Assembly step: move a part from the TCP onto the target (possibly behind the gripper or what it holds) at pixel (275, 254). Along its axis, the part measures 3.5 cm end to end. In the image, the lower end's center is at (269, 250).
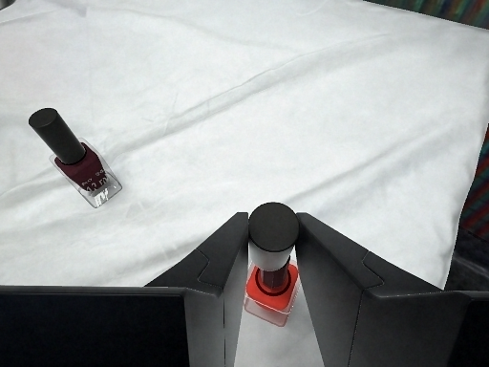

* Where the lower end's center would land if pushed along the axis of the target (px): (269, 252)
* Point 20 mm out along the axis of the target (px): (277, 235)
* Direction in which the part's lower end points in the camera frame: [0.03, 0.43, 0.90]
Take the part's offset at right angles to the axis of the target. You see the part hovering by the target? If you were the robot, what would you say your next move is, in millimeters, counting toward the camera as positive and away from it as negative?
+0.9 mm
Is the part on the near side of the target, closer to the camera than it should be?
No
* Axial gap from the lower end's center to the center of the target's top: 1.4 mm
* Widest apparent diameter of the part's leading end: 40 px
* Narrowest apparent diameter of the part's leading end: 39 px
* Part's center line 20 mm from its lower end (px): (271, 238)
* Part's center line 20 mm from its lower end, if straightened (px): (270, 230)
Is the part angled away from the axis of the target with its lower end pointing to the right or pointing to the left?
Left
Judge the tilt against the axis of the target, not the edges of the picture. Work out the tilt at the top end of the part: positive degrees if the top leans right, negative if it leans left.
+2°
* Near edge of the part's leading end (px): (267, 271)
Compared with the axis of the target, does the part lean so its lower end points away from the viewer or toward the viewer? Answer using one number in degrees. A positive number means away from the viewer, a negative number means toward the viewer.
8
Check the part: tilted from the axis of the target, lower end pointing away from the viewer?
Yes
